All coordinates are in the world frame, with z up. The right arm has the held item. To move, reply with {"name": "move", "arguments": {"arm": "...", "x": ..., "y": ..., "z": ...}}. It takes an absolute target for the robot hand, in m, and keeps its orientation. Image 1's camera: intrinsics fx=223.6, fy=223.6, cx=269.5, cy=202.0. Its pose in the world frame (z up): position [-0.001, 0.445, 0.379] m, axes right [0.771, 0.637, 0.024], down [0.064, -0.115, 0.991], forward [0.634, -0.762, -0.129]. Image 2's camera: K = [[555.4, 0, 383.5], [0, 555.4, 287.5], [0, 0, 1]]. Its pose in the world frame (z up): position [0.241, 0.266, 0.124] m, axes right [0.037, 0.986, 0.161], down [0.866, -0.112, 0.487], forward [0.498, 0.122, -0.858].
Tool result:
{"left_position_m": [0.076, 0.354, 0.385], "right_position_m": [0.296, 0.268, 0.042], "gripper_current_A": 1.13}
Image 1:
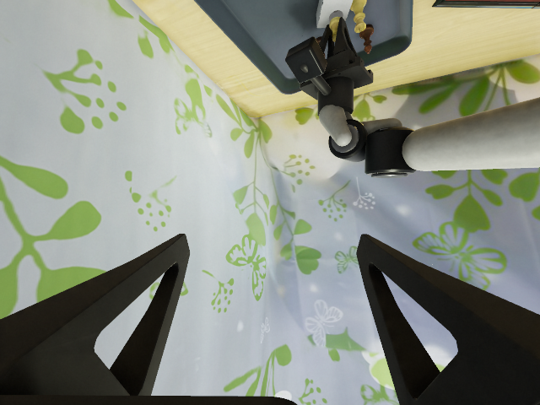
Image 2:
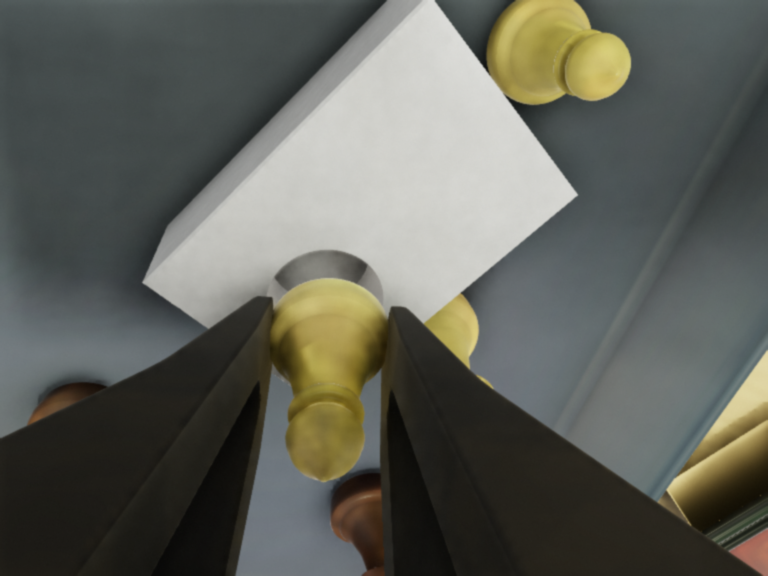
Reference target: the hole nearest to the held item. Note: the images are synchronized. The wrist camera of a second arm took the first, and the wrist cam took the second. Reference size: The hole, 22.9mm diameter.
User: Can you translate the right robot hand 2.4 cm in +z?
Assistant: {"name": "move", "arguments": {"arm": "right", "x": 0.296, "y": 0.268, "z": 0.066}}
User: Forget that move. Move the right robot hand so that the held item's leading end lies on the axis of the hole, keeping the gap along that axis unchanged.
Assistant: {"name": "move", "arguments": {"arm": "right", "x": 0.296, "y": 0.268, "z": 0.042}}
